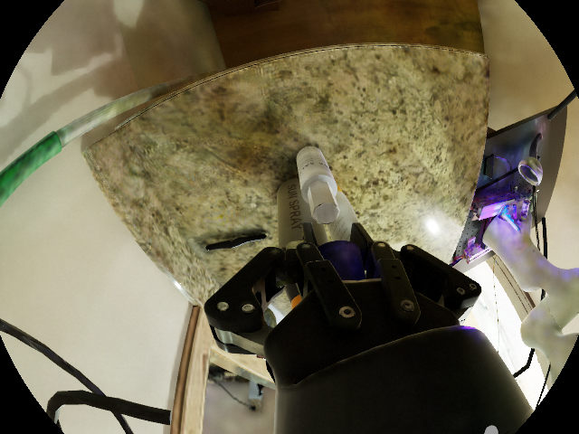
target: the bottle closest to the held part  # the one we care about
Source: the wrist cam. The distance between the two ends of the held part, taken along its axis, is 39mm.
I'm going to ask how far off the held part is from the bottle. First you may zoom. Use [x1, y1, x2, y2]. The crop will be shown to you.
[290, 180, 400, 290]
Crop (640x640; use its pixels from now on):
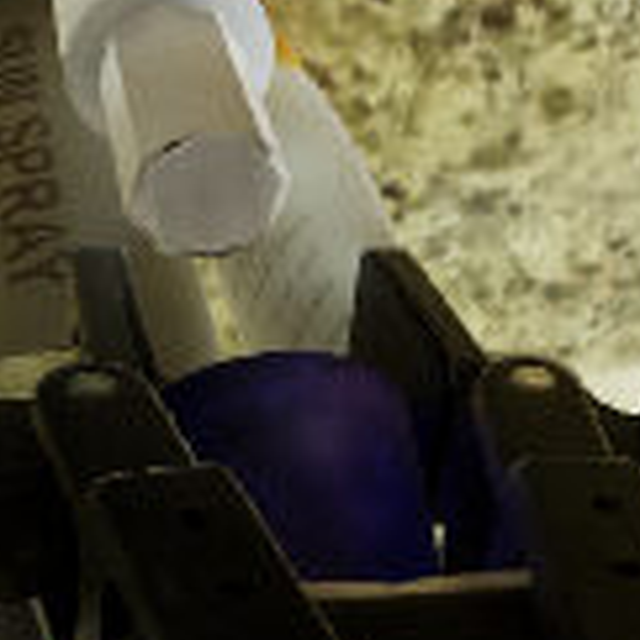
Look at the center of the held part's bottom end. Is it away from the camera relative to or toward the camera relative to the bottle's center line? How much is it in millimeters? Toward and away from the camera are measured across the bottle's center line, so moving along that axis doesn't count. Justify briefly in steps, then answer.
Leading end at (267, 440), bottle at (208, 196)
Gap along the axis ≈ 37.7 mm
Pushed straight on, it lands at (216, 248)
Its miss has a component of 52.5 px away from the camera
Scale that way ≈ 5.39 px/mm
Offset = 52.5 / 5.39 = 9.7 mm
So: 9.7 mm away
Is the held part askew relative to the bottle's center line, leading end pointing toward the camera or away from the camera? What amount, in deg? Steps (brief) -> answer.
If it were straight, the held part would be seen about 50° from end-on
It's seen about 54° from end-on
Its tail end leans 54 - 50 = 4° away from the camera, so its leading end points toward the camera
So: 4° toward
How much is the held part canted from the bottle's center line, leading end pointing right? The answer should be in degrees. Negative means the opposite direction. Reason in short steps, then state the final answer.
Leading end at (267, 440)
10 mm back along its center line: (277, 507)
If it were straight, that would be at (282, 502)
The difference has a component of 6.4 px left
At about 8.49 px/mm, that's 6.4 / 8.49 = 0.8 mm
Its tail end leans asin(0.8 / 10) = 5° that way, so its leading end points right
So: +5
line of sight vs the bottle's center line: 38°
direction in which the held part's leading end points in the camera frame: [0.02, -0.68, 0.73]
